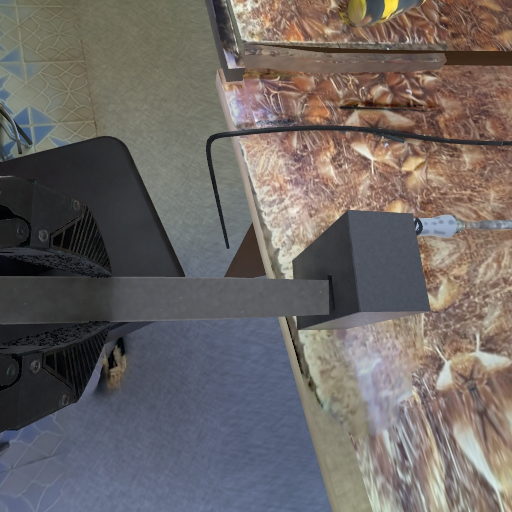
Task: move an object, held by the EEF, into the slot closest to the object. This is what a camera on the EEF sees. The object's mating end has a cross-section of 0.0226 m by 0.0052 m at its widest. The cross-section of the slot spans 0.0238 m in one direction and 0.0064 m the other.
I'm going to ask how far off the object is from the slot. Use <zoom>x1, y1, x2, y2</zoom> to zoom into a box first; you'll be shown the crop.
<zoom>210, 200, 380, 370</zoom>
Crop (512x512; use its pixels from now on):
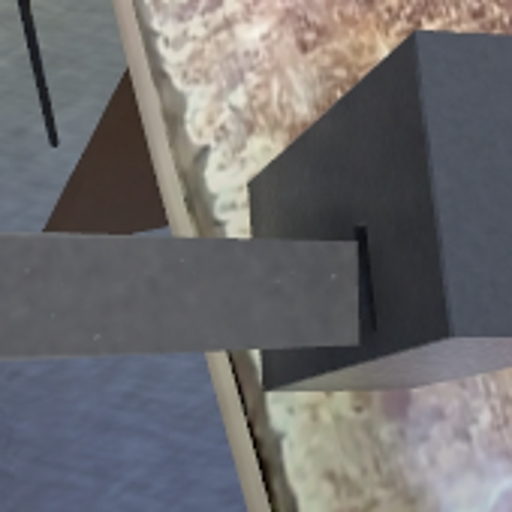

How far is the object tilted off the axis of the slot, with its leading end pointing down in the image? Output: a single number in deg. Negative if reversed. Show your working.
Leading end at (353, 292)
50 mm back along its center line: (122, 295)
If it were straight, that would be at (122, 293)
The difference has a component of 2.1 px down in the image
At about 4.98 px/mm, that's 2.1 / 4.98 = 0.4 mm
Its rear end leans asin(0.4 / 50) = 0° that way
Answer: 0

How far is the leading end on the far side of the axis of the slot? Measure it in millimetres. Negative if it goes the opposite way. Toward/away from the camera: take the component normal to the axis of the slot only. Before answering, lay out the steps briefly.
Leading end at (353, 292), slot at (364, 277)
Gap along the axis ≈ 3.1 mm
Pushed straight in, it lands at (366, 292)
Its miss has a component of 1.3 px closer to the camera
Scale that way ≈ 1.99 px/mm
Offset = 1.3 / 1.99 = 0.7 mm
Answer: -0.7

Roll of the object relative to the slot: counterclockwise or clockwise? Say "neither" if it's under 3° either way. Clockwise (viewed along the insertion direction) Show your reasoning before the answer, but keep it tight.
Across its leading end, its midline runs from (351, 241) to (354, 344)
Matched to the slot, that would run from (347, 243) to (358, 343)
So it's rolled about 12° clockwise
Answer: clockwise

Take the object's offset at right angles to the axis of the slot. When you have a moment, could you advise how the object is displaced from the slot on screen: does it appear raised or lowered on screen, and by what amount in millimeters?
Lowered, 3.3 mm

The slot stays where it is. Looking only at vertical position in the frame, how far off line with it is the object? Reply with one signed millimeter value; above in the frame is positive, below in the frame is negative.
-3.3 mm

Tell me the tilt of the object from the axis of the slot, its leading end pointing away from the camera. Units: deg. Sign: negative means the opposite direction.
0

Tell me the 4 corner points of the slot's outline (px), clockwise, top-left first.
(353, 226), (365, 219), (377, 330), (364, 335)

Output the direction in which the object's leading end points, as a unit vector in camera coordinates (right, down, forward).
[0.98, 0.01, 0.21]

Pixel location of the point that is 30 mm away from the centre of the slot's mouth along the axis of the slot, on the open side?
(230, 277)

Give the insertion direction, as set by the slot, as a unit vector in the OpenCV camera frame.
[0.98, 0.02, 0.21]

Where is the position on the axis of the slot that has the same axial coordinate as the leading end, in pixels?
(351, 277)

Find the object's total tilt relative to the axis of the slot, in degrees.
1
